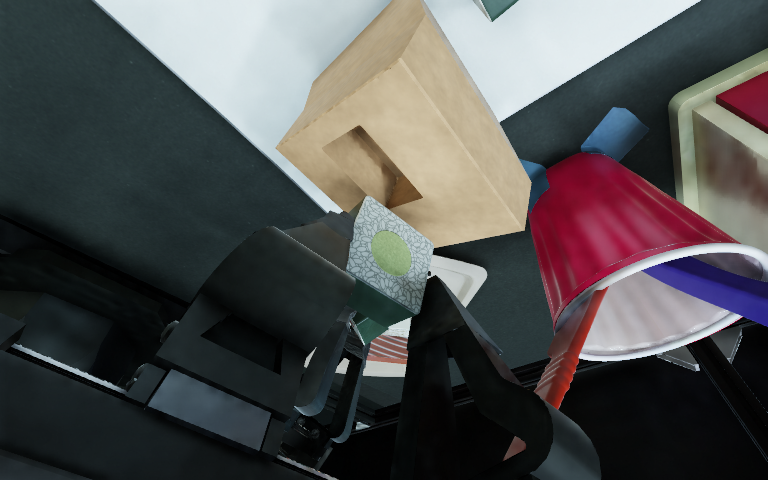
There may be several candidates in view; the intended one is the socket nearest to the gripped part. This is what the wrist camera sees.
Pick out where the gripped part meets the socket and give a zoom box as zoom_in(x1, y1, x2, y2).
zoom_in(210, 40, 540, 370)
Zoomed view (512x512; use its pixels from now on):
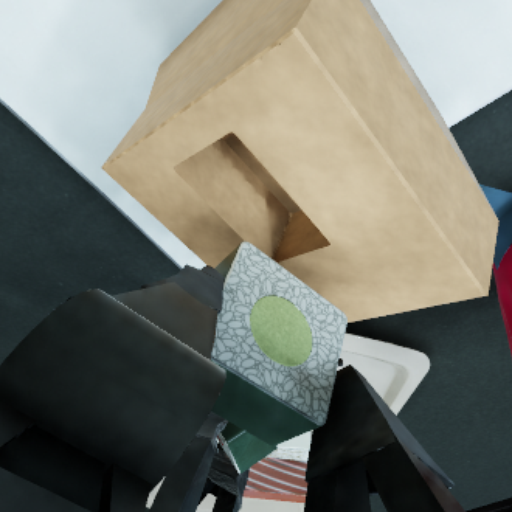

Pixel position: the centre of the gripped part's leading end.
[276, 294]

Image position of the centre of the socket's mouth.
[253, 206]

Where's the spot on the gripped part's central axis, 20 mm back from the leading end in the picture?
[256, 349]

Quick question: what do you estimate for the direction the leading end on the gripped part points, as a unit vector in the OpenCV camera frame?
[0.27, -0.72, 0.64]

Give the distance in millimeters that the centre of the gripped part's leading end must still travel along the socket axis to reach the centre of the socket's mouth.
13.4 mm

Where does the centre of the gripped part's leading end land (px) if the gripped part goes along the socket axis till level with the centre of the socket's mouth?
[291, 259]

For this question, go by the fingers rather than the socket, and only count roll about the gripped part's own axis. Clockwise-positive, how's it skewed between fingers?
-1.9°

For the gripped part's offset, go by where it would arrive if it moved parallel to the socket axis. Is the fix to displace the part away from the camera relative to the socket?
No

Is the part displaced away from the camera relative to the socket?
Yes

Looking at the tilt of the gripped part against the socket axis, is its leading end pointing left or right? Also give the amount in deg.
1.2° left

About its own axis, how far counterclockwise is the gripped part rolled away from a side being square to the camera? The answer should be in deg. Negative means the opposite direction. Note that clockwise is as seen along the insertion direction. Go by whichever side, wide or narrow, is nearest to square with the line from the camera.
-22.8

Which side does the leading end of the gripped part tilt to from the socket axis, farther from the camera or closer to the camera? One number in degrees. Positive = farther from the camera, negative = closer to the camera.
7.9

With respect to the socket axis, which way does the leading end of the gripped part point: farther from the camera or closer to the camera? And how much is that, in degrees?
7.9° farther

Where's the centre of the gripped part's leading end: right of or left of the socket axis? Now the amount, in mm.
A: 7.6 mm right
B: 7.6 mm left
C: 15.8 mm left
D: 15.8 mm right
D

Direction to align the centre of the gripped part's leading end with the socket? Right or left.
left

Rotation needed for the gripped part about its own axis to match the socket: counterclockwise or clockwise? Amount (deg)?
14.4° clockwise

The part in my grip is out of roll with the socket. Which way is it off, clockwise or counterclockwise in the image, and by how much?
Counterclockwise, by 14.4°.
